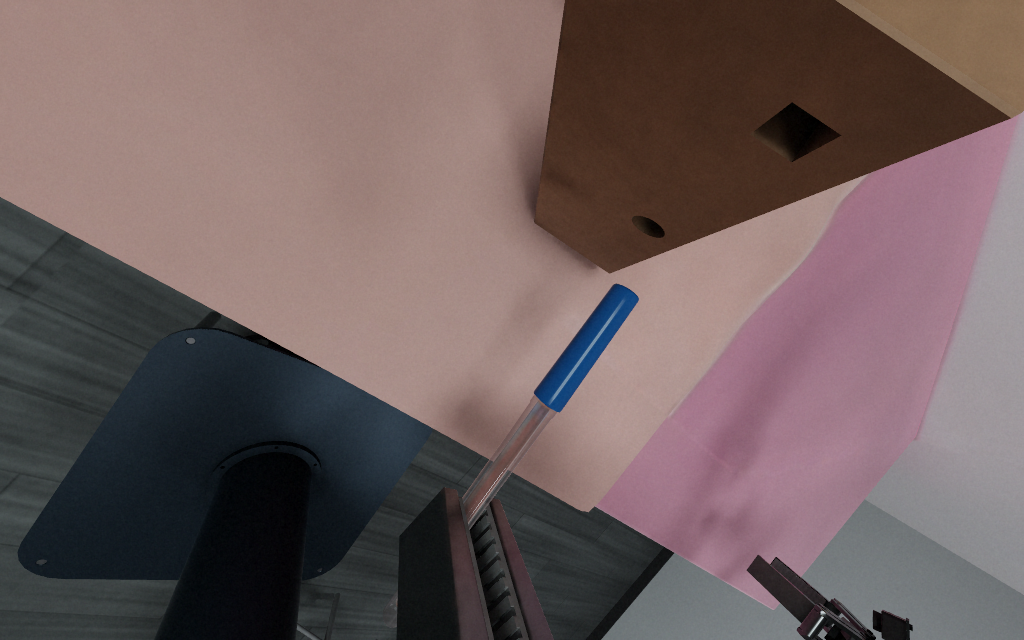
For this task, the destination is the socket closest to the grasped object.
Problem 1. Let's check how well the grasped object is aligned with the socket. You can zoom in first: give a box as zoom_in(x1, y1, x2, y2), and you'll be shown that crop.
zoom_in(550, 150, 800, 400)
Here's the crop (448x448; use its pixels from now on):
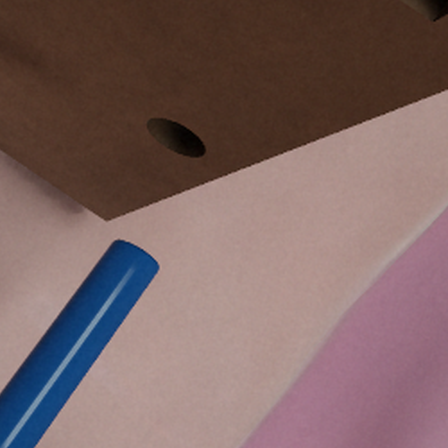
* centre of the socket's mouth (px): (175, 137)
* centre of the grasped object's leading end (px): (138, 252)
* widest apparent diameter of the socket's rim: 66 px
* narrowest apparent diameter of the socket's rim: 27 px
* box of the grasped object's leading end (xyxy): [115, 236, 162, 267]
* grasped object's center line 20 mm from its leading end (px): (67, 350)
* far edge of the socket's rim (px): (168, 149)
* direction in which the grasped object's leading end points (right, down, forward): [0.58, -0.82, -0.04]
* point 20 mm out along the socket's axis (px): (110, 231)
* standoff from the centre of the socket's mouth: 22 mm
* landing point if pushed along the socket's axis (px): (217, 138)
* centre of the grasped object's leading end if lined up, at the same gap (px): (103, 241)

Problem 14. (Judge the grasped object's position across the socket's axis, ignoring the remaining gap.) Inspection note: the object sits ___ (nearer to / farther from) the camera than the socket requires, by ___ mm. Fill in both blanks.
Nearer to, 8 mm

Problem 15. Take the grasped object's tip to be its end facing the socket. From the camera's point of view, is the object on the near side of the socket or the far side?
The near side.
